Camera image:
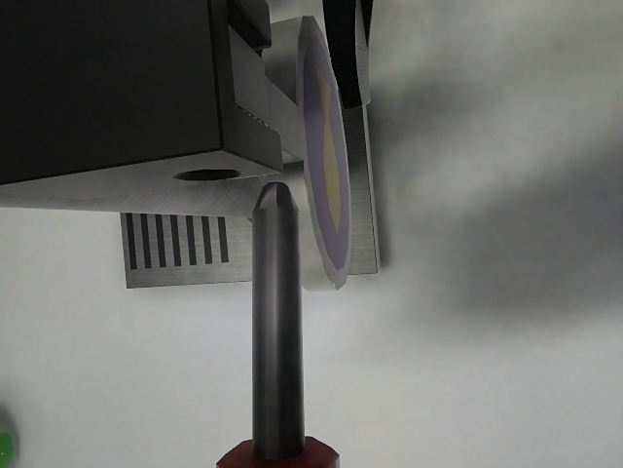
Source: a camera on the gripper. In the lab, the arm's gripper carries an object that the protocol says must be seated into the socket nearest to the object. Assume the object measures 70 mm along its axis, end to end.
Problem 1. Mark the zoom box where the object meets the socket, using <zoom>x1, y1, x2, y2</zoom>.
<zoom>60, 40, 420, 400</zoom>
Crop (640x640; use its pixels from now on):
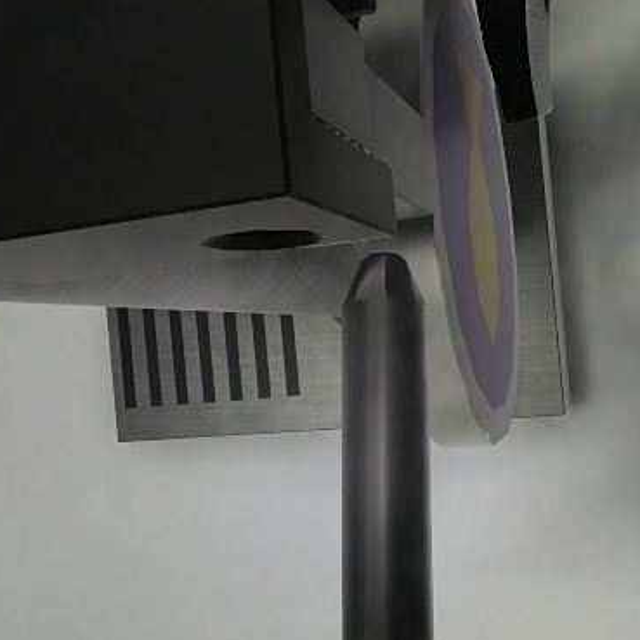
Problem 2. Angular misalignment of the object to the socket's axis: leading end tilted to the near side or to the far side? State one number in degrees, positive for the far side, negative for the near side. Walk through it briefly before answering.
If it were straight, the object would be seen about 82° from end-on
It's seen about 73° from end-on
Its back end leans 82 - 73 = 9° to the near side, so its leading end points to the far side
So: 9
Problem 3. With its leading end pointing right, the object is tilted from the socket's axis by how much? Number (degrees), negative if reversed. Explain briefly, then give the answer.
Leading end at (384, 257)
20 mm back along its center line: (387, 522)
If it were straight, that would be at (407, 514)
The difference has a component of 23.7 px left
At about 13.36 px/mm, that's 23.7 / 13.36 = 1.8 mm
Its back end leans asin(1.8 / 20) = 5° that way, so its leading end points right
So: 5
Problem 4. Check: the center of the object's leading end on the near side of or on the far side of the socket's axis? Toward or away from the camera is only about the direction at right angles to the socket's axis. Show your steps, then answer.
Leading end at (384, 257), socket at (264, 236)
Gap along the axis ≈ 2.6 mm
Pushed straight in, it lands at (381, 223)
Its miss has a component of 5.3 px to the near side
Scale that way ≈ 2.25 px/mm
Offset = 5.3 / 2.25 = 2.4 mm
So: near side
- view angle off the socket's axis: 80°
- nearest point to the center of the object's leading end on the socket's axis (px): (267, 269)
